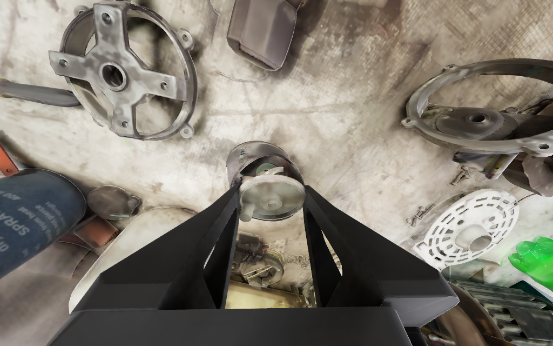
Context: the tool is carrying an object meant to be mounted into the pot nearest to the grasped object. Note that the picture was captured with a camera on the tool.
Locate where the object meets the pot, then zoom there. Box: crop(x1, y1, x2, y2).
crop(140, 20, 380, 260)
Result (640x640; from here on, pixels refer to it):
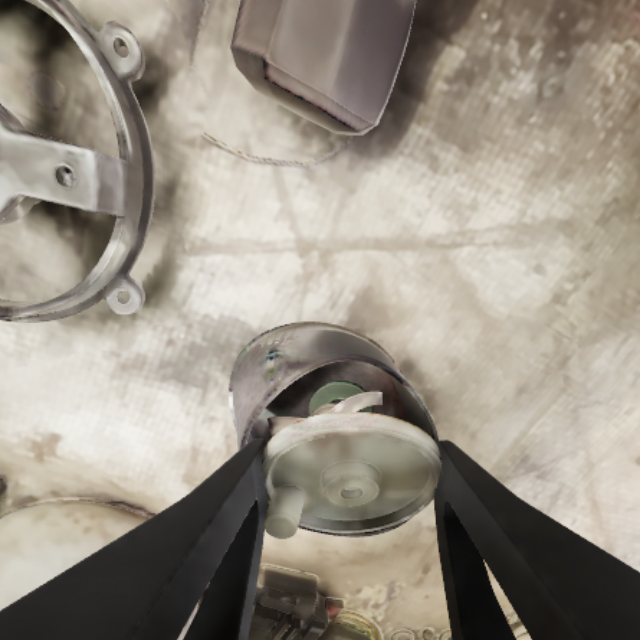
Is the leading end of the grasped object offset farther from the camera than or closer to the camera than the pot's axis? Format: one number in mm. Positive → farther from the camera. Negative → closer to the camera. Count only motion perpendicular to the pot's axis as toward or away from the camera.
-24
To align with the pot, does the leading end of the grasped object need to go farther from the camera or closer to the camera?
farther
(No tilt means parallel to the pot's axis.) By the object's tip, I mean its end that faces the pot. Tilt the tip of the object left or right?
Left
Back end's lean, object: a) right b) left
b
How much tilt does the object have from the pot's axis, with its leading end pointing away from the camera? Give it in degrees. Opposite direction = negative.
-18
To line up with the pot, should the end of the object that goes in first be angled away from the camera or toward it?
away
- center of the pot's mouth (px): (345, 458)
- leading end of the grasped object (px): (351, 467)
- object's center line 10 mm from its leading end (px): (352, 502)
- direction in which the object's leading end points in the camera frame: [-0.04, -0.72, 0.69]
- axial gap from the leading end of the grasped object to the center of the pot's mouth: 40 mm
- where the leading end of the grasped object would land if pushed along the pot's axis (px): (345, 396)
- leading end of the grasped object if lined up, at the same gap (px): (351, 540)
